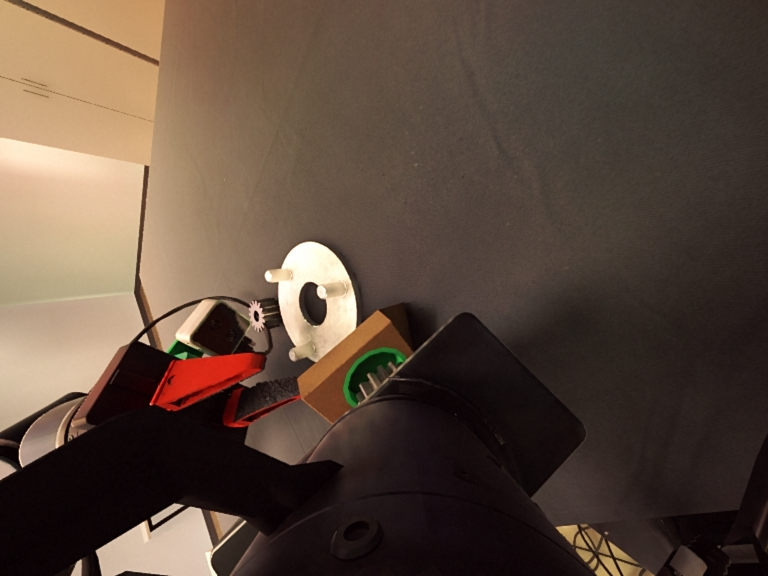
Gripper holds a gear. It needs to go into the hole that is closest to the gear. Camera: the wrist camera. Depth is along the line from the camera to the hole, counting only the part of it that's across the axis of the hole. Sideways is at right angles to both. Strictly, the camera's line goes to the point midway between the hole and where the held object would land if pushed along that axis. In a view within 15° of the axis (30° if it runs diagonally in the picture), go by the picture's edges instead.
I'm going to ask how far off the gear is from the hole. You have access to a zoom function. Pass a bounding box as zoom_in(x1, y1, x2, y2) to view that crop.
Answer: zoom_in(340, 340, 440, 440)
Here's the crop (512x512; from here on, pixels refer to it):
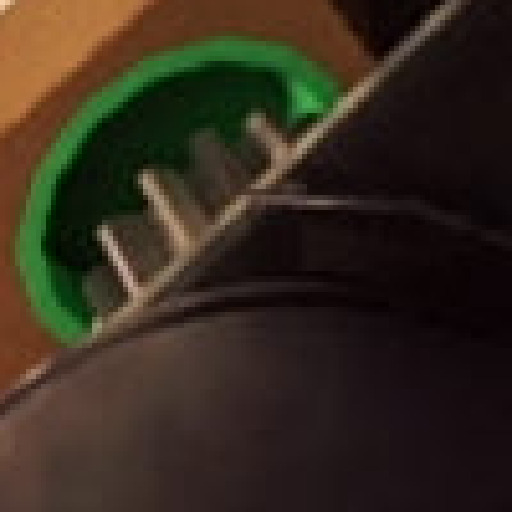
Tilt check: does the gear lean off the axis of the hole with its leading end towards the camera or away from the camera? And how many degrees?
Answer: 8° towards
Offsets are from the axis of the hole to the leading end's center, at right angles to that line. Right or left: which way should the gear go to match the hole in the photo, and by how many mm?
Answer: Left, 1.4 mm
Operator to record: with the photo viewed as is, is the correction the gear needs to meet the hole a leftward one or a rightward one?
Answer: Leftward
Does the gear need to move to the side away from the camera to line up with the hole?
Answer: No
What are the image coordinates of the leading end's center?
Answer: (231, 238)
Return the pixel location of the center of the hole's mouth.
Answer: (197, 206)
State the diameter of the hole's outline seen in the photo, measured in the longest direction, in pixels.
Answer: 327
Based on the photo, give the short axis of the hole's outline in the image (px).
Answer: 244
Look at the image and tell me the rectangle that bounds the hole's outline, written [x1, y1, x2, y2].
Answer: [44, 61, 336, 347]
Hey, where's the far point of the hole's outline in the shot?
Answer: (263, 303)
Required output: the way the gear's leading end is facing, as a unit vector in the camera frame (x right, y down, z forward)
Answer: [-0.44, -0.38, 0.81]
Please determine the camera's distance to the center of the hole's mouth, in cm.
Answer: 19.2 cm
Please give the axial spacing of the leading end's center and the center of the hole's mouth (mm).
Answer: 7.0
